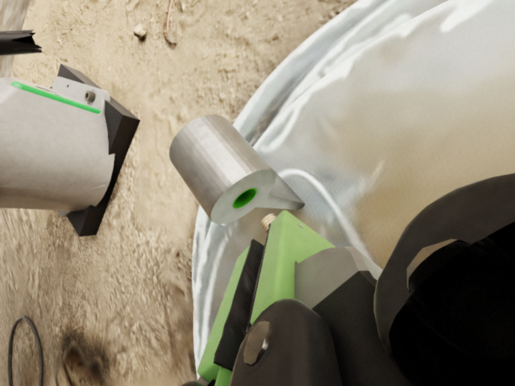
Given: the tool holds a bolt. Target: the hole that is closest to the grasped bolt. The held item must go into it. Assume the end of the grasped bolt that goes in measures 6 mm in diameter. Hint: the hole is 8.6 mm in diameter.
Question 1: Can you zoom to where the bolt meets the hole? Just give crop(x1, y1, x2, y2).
crop(210, 150, 310, 250)
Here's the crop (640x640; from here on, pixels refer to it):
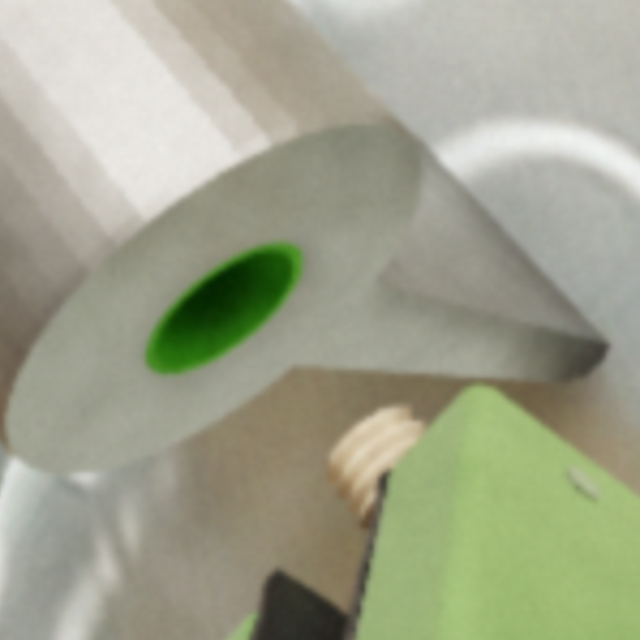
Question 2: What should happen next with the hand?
Swing the bolt's tail end 3° farther from the camera, pivoting on its leading end. Shift the bolt 1.6 mm left and 4.5 mm closer to the camera. Then slide it straight in.
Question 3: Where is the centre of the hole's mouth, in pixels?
[225, 310]
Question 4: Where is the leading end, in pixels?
[366, 438]
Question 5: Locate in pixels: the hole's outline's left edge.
[159, 362]
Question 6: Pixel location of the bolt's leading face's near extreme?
[354, 422]
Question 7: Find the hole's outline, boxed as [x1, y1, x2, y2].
[155, 250, 293, 367]
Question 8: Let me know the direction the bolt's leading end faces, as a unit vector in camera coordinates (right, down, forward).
[-0.57, -0.70, 0.43]
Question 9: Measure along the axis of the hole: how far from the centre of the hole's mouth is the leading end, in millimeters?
8.7 mm
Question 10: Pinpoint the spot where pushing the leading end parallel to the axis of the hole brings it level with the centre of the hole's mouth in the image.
[269, 317]
